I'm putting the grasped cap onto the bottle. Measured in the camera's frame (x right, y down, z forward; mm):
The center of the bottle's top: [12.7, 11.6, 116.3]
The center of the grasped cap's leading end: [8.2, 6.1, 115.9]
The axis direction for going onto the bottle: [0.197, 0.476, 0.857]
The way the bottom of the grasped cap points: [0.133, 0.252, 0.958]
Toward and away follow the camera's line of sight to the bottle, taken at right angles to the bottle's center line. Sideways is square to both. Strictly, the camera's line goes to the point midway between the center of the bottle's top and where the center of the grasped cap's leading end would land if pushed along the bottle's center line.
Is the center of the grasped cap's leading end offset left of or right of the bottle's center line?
left
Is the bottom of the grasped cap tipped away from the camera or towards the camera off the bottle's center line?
away
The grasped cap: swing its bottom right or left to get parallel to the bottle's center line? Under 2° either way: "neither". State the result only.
neither
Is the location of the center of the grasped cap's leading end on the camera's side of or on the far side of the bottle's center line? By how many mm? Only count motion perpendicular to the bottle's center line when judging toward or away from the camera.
5.3 mm to the far side
